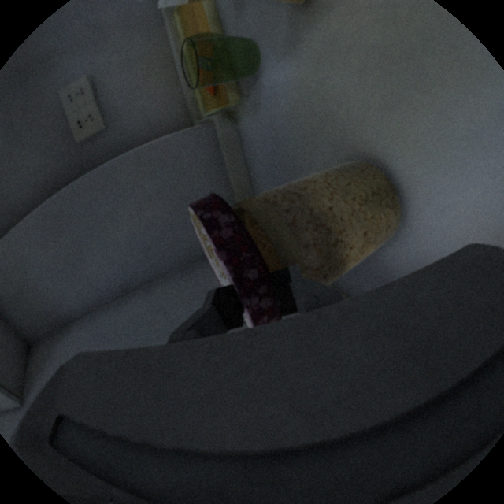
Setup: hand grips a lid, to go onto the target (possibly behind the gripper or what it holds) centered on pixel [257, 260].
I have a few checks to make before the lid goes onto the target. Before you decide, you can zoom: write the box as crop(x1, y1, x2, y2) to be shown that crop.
crop(160, 120, 380, 340)
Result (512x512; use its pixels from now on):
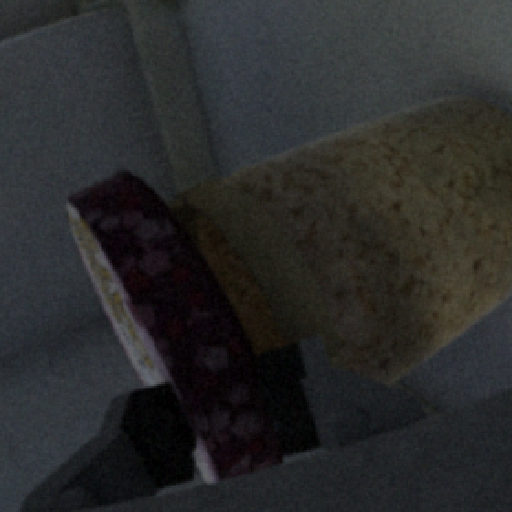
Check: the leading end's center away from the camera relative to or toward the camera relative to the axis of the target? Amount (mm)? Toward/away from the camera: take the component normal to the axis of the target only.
Unclear from this view: probably between 20.0 mm toward and 9.0 mm toward. I'd look again from closer, or from another side.
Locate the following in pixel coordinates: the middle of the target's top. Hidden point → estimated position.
(226, 325)
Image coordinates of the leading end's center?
(189, 326)
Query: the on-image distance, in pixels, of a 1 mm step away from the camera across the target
0.8
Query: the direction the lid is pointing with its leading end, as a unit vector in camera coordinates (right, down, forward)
[0.86, -0.45, 0.26]
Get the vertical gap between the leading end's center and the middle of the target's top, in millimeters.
14.1 mm
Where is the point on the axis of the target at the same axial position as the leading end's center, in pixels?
(189, 344)
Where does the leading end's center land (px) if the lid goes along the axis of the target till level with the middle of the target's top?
(228, 306)
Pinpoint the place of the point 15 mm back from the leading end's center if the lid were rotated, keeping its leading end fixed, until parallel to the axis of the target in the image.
(146, 348)
